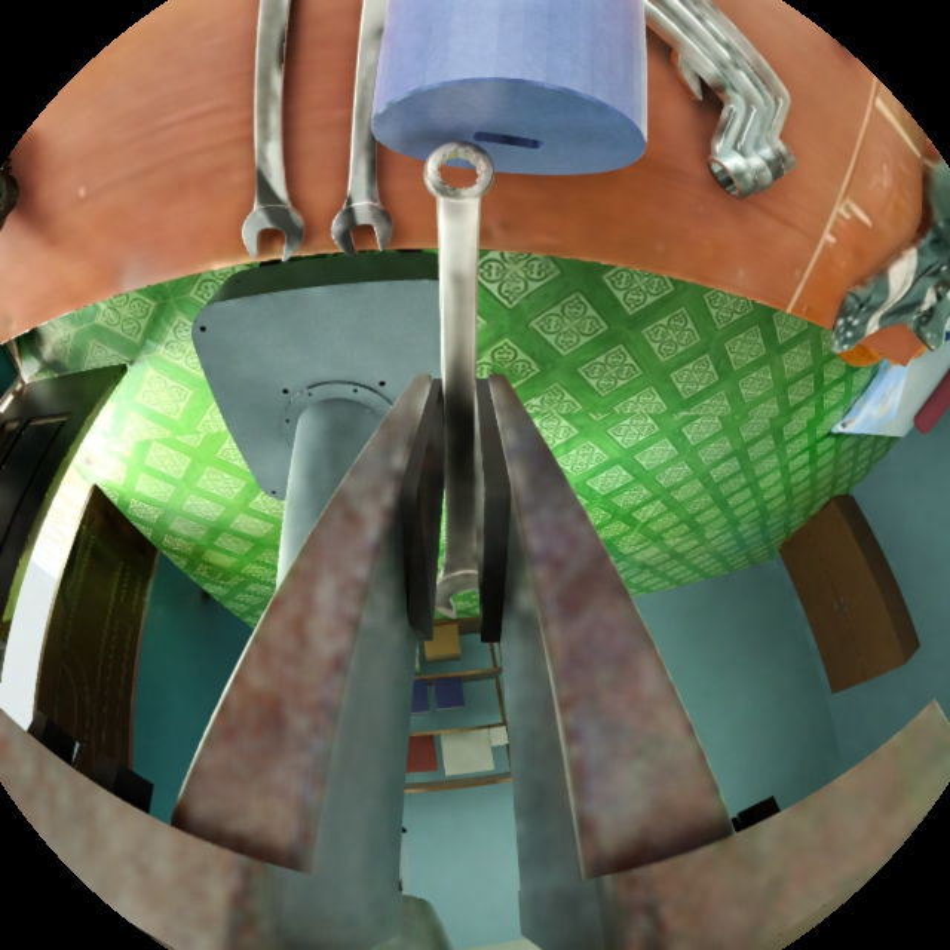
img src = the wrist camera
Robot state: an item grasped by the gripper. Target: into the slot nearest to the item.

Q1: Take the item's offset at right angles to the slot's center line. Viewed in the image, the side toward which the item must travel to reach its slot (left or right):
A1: Right

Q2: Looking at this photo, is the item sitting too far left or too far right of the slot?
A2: It's sitting too far left.

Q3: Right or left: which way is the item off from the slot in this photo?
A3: It's off to the left.

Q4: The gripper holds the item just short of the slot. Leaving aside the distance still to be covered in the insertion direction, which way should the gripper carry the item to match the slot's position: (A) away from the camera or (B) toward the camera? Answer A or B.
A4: A

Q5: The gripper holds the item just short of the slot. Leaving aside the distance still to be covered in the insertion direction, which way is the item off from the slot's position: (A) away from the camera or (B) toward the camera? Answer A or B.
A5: B

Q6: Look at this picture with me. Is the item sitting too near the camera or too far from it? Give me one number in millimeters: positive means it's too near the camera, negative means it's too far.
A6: +3.7 mm

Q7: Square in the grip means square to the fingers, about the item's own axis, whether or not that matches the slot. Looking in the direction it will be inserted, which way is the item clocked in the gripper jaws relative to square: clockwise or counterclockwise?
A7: Clockwise

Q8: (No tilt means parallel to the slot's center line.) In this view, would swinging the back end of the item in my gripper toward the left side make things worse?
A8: No

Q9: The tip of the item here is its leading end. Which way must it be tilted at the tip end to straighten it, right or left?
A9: right

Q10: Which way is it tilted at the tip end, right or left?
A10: left
